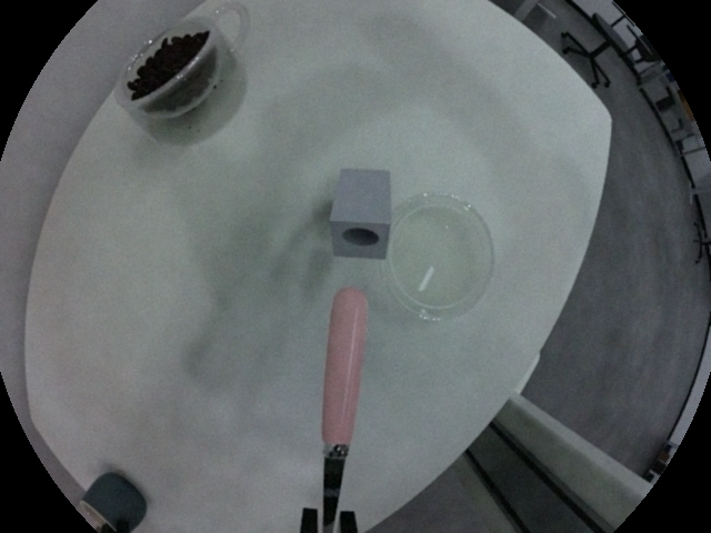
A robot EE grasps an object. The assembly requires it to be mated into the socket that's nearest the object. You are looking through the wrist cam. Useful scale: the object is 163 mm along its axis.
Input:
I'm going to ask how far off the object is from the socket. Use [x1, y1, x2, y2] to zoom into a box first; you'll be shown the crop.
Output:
[210, 180, 480, 450]
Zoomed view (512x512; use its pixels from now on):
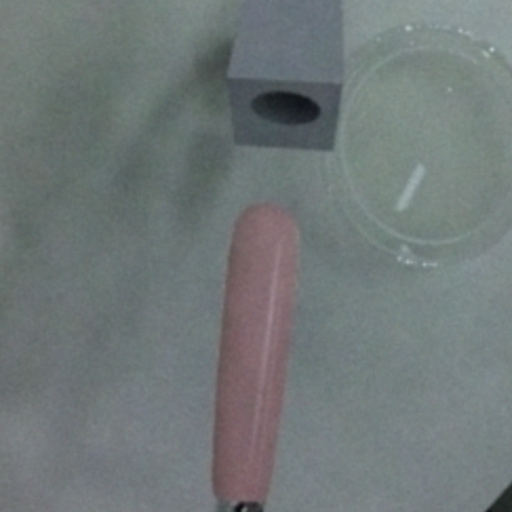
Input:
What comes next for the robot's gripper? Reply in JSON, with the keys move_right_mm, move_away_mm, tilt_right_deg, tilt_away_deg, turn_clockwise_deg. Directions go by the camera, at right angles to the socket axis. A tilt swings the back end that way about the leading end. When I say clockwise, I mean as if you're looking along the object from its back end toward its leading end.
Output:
{"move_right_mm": 1.8, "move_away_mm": -5.7, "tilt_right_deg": 0, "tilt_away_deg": -13, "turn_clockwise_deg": 0}
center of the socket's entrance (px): (285, 108)
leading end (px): (268, 203)
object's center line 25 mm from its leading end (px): (256, 317)
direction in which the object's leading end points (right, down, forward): [0.09, -0.92, 0.38]
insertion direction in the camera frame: [0.08, -0.82, 0.57]
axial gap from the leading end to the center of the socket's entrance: 2.31 cm
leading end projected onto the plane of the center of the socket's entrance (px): (276, 123)
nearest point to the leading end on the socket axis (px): (278, 190)
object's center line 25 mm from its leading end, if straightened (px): (257, 312)
